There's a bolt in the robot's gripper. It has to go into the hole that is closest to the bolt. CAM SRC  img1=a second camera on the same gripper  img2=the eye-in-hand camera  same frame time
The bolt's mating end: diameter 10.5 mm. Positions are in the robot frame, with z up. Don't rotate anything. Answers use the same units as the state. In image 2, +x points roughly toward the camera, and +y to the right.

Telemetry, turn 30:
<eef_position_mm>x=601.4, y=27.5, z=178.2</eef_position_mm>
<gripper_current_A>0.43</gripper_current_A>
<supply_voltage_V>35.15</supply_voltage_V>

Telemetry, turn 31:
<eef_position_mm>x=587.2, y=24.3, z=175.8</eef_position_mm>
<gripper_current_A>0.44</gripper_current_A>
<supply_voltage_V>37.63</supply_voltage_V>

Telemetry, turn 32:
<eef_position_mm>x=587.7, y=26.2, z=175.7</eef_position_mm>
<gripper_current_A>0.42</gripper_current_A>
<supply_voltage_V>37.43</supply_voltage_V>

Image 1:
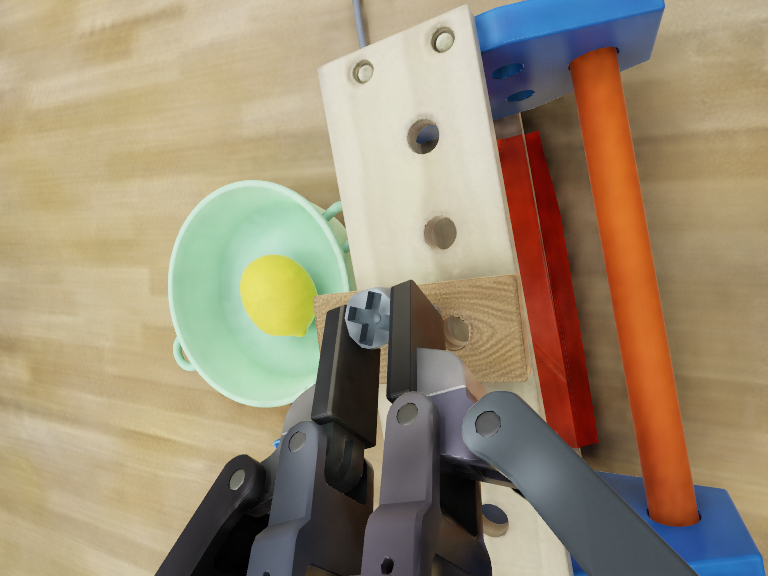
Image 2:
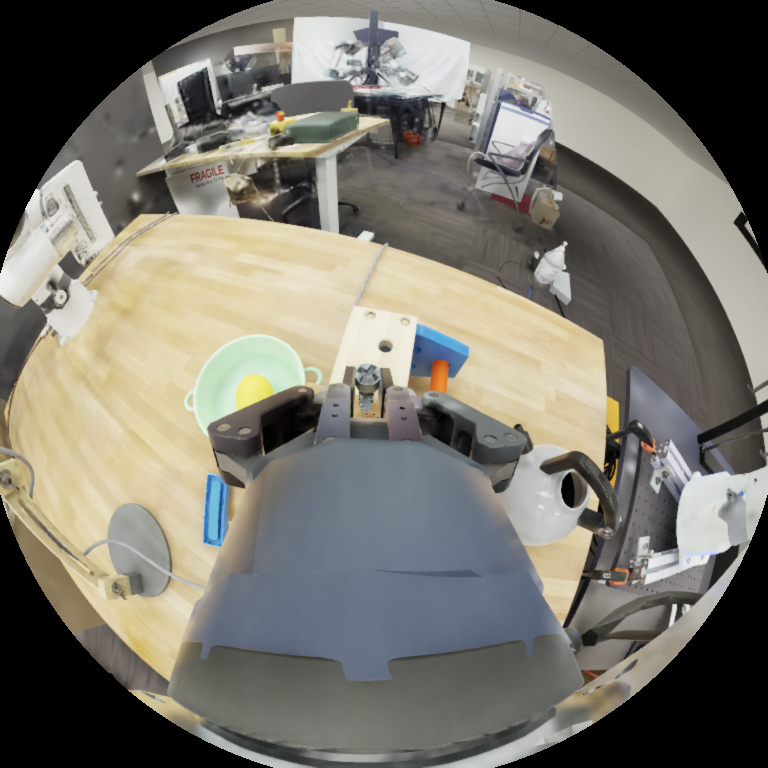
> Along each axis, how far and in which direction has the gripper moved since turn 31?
x=0.5, y=1.9, z=-0.1

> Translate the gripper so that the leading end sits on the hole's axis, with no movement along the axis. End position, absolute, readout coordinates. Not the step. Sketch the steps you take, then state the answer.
Now at x=587.7, y=26.2, z=175.7
Move by x=9.0, y=5.1, z=0.0
x: 587.7 + 9.0 = 596.7
y: 26.2 + 5.1 = 31.3
z: 175.7 + 0.0 = 175.7
=> x=596.7, y=31.3, z=175.7
